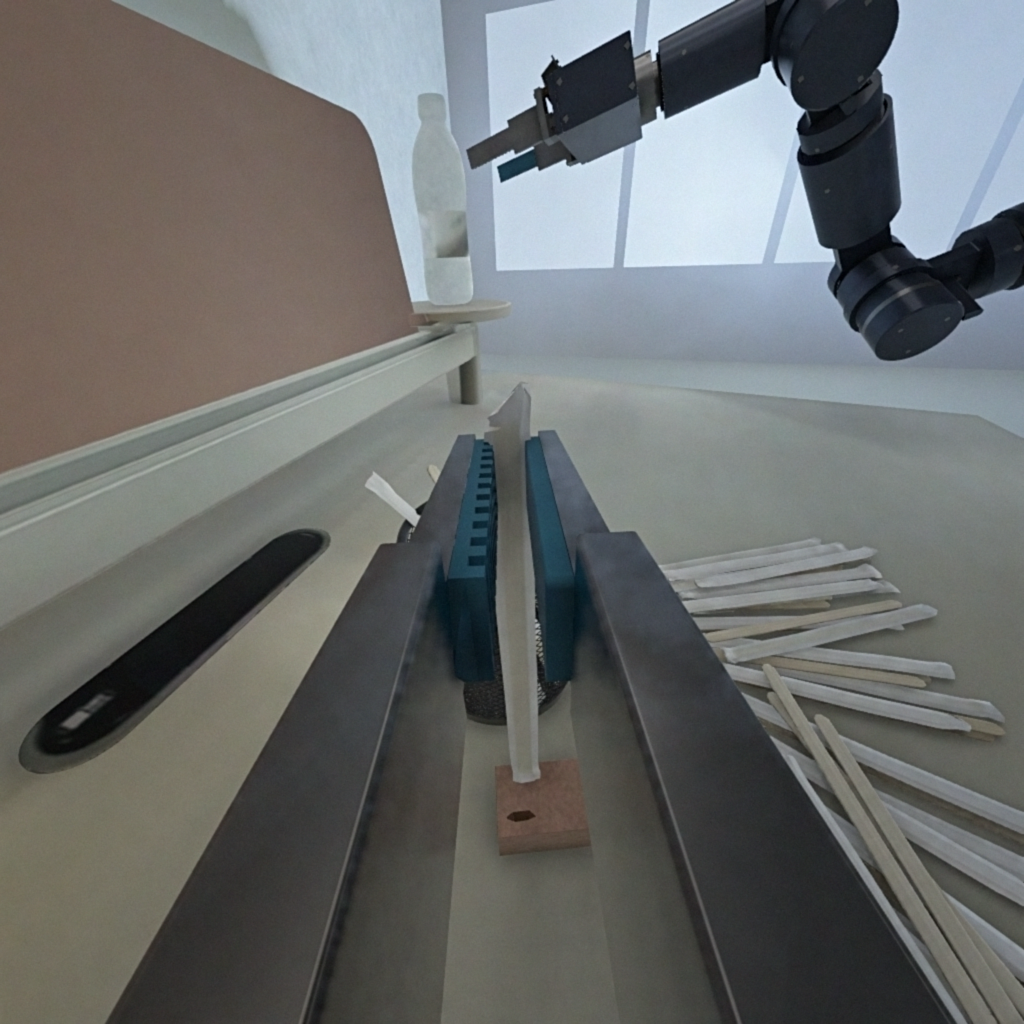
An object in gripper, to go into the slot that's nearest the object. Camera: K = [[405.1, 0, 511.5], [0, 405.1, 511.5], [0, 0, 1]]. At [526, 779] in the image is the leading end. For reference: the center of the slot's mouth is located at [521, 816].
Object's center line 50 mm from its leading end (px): [522, 702]
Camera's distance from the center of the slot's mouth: 20.1 cm
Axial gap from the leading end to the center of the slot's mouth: 17 mm
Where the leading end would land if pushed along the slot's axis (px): [526, 800]
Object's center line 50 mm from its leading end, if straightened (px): [524, 701]

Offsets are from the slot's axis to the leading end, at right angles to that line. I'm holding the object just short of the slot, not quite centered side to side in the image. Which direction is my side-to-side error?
Rightward.

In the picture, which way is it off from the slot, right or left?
right

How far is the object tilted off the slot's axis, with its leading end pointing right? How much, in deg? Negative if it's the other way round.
1

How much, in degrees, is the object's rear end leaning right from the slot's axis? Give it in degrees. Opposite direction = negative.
-1

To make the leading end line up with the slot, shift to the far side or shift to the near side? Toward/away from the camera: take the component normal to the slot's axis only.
Near side

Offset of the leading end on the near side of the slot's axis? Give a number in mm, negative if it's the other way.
-5

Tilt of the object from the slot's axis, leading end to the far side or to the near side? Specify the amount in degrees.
0 deg
